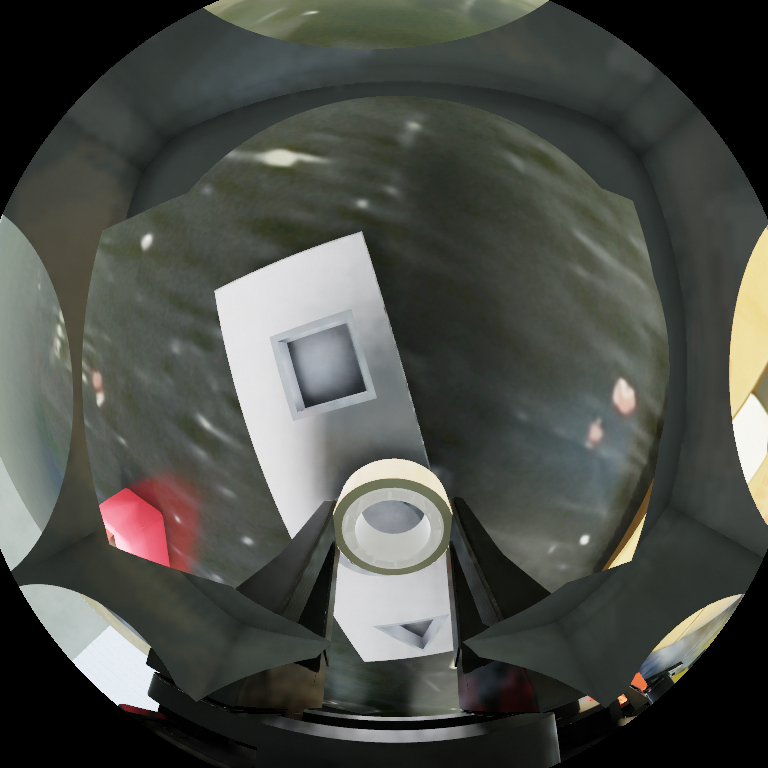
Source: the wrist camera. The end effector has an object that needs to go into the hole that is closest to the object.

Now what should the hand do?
Shift the object 5.8 mm left and 21.6 mm farther from the camera. Then slide it straight in.
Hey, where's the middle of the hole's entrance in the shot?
(376, 536)
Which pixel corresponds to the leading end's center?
(393, 507)
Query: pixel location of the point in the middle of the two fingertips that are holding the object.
(392, 510)
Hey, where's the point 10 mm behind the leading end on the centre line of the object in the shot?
(393, 521)
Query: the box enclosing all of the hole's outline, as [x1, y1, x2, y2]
[329, 495, 424, 570]
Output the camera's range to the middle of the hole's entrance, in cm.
13.5 cm
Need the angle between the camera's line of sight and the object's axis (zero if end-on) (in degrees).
29.7
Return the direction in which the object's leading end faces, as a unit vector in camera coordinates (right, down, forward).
[0.04, -0.09, 1.00]
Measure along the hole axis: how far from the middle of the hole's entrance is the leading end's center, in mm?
9.8 mm
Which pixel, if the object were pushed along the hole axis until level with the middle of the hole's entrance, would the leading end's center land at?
(394, 496)
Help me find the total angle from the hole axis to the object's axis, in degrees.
0.9
